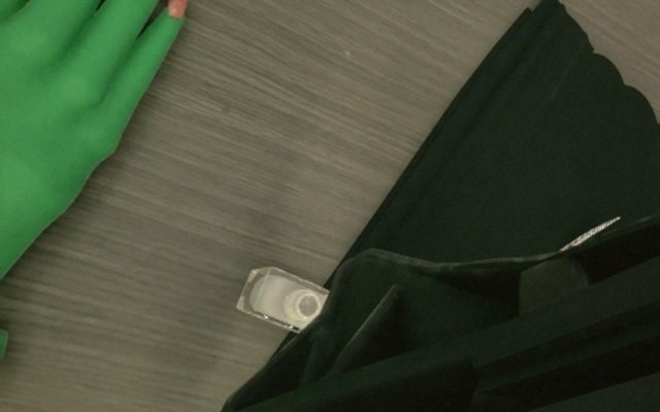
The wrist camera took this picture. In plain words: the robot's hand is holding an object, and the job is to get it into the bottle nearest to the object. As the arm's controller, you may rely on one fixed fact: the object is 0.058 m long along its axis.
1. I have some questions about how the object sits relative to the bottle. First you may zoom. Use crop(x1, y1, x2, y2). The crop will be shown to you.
crop(260, 250, 370, 360)
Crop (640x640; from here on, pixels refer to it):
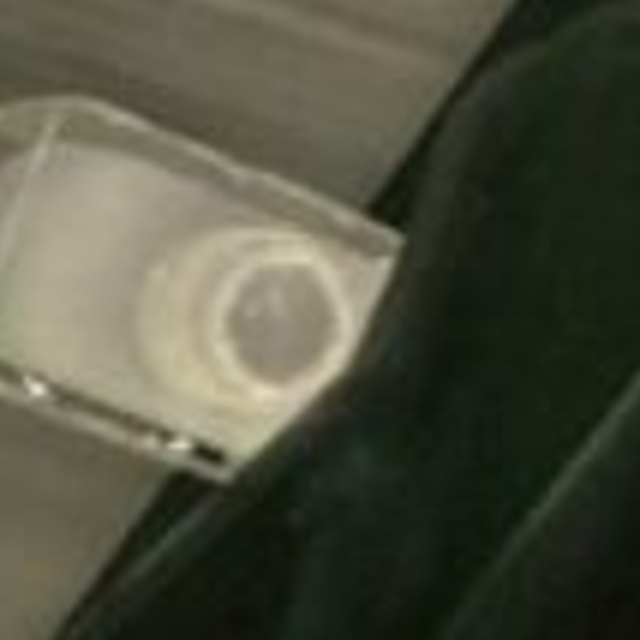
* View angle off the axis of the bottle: 21°
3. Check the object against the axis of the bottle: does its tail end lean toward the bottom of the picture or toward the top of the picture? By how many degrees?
Hard to tell from this view: probably between 31° up and 6° down. I'd look again from closer, or from another side.
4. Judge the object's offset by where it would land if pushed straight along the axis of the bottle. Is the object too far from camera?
Yes
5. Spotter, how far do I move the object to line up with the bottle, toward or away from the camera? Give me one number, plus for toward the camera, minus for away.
+4.0 mm
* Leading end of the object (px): (354, 281)
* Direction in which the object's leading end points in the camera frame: [-0.55, 0.09, 0.83]
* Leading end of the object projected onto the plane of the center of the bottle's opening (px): (345, 280)
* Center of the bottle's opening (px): (282, 322)
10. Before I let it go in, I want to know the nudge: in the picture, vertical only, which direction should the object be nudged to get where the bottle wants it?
Down
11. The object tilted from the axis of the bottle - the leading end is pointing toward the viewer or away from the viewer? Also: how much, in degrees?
Hard to tell from this view: probably between 34° toward and 6° away. A closer look or another angle would help.
